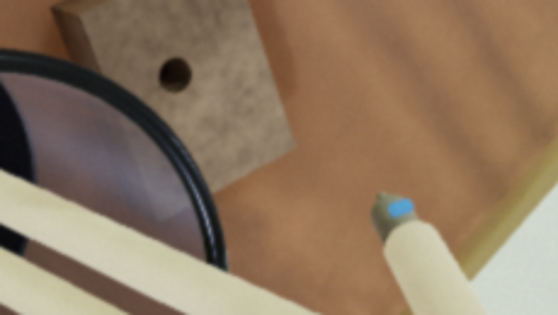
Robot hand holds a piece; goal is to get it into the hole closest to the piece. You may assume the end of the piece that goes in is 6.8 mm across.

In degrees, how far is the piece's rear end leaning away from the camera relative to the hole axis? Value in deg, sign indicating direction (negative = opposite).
-15.6

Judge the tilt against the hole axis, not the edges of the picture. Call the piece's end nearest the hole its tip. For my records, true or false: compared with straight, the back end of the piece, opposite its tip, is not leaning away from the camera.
True

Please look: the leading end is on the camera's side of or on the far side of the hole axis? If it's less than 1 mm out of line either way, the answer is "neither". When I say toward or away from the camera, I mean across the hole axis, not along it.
camera's side

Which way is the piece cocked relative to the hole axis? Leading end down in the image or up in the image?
up

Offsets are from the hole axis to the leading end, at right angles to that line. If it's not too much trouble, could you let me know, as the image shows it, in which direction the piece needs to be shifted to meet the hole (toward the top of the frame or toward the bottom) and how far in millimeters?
Toward the top of the frame, 7.5 mm

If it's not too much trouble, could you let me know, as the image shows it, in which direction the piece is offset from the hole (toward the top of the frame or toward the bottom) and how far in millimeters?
Toward the bottom of the frame, 7.5 mm

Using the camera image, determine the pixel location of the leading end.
[380, 195]

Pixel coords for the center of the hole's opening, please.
[175, 75]

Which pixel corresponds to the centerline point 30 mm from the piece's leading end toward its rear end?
[428, 279]

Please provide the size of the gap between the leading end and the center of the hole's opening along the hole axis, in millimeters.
91.2 mm

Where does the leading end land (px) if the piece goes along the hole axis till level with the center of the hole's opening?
[149, 101]
